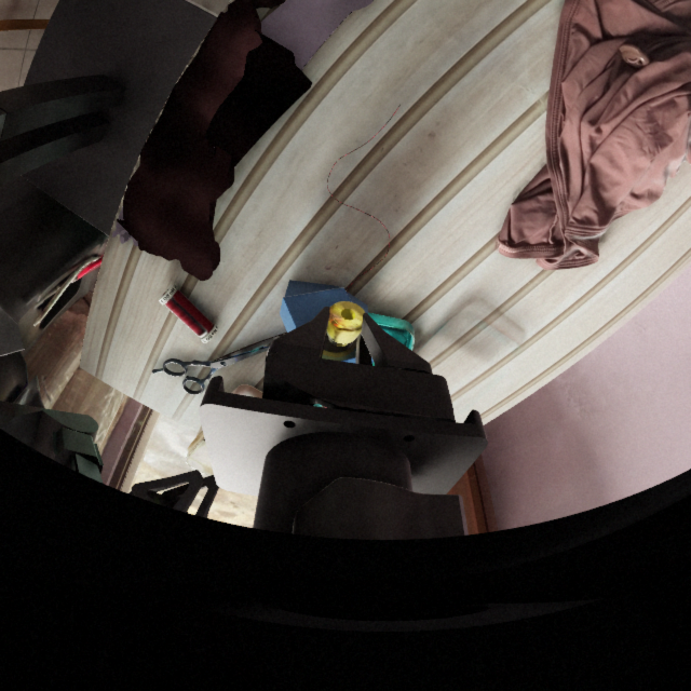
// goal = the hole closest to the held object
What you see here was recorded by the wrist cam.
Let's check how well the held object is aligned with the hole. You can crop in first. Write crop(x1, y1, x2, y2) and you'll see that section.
crop(290, 280, 400, 390)
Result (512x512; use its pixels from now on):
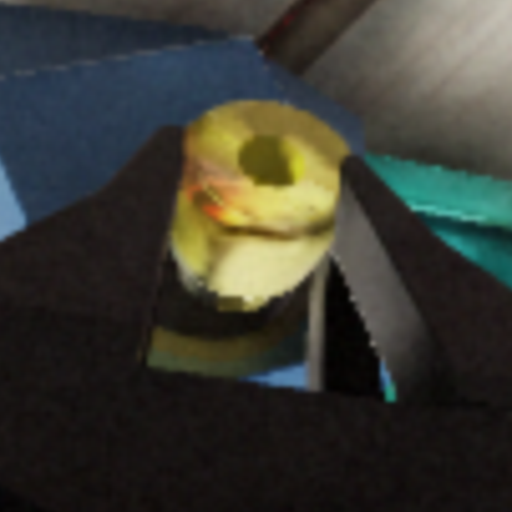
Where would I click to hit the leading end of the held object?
(229, 271)
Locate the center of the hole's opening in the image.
(199, 256)
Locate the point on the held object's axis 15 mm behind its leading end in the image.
(256, 201)
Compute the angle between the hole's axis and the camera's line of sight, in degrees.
39
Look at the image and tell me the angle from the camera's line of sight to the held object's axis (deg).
39
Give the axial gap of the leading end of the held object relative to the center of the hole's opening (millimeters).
3.9
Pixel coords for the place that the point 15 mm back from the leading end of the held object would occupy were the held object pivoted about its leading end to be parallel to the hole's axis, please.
(259, 203)
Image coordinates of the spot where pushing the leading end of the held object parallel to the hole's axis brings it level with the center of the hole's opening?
(221, 288)
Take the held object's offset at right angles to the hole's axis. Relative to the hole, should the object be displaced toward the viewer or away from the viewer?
Away from the viewer
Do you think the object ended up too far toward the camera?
Yes
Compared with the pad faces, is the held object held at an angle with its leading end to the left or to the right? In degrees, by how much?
5° left
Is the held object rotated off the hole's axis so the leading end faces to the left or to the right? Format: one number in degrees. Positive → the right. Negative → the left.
2
